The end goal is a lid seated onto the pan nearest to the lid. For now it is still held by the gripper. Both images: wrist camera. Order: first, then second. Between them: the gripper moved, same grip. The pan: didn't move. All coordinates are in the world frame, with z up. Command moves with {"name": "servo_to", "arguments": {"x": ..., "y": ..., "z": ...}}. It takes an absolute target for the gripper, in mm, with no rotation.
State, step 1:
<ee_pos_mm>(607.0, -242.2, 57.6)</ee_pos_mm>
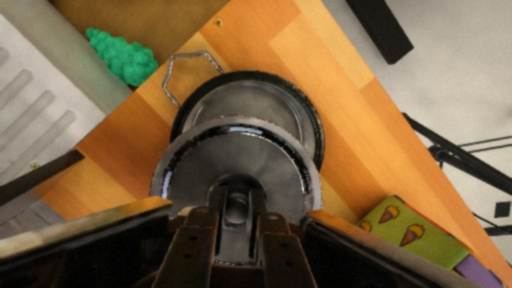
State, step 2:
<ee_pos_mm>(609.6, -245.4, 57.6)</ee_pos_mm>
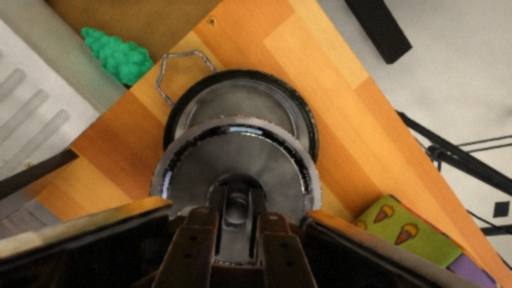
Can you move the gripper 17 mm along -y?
{"name": "servo_to", "arguments": {"x": 609.6, "y": -262.4, "z": 57.6}}
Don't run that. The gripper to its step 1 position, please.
{"name": "servo_to", "arguments": {"x": 607.0, "y": -242.2, "z": 57.6}}
